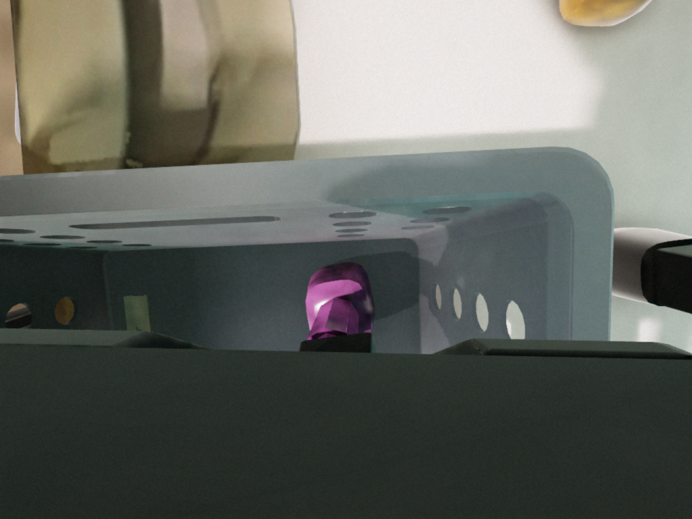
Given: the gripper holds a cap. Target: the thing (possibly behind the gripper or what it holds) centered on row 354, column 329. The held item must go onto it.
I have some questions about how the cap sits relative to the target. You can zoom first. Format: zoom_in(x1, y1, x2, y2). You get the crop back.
zoom_in(300, 290, 430, 420)
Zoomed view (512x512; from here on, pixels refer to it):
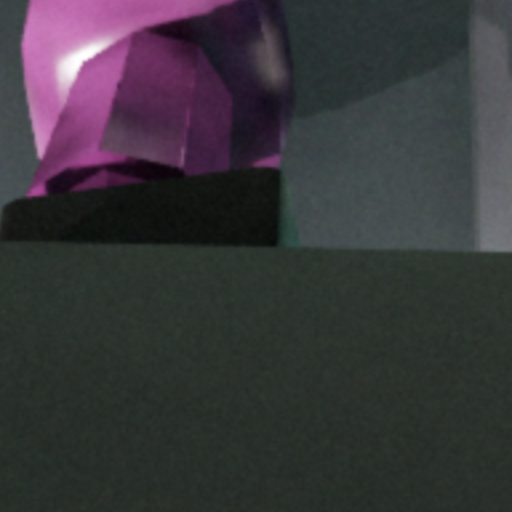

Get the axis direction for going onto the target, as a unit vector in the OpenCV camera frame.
[0.04, -0.13, 0.99]

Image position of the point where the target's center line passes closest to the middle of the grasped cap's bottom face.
(114, 270)

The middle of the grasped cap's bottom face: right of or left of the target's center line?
Right

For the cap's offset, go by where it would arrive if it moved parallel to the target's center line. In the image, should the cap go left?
Yes

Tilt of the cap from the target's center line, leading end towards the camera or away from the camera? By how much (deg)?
Towards, 9°

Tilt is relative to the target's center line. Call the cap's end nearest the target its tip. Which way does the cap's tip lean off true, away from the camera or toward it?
Toward

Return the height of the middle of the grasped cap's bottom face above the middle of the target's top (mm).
3 mm

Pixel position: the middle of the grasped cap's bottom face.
(165, 310)

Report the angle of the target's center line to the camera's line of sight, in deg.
21°

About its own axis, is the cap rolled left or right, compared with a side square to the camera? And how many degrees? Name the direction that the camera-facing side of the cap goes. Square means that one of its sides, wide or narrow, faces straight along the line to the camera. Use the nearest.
Left, 15°

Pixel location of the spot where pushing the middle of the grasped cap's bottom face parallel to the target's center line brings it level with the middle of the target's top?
(167, 293)

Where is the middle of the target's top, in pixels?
(117, 254)

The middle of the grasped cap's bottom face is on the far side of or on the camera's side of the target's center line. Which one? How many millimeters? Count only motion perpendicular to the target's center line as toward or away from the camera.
Far side, 2 mm

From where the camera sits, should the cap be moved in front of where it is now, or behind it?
in front

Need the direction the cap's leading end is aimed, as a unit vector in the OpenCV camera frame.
[0.05, -0.30, 0.95]

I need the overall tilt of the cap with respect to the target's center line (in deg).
10°

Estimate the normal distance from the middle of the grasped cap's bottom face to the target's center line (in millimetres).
4 mm
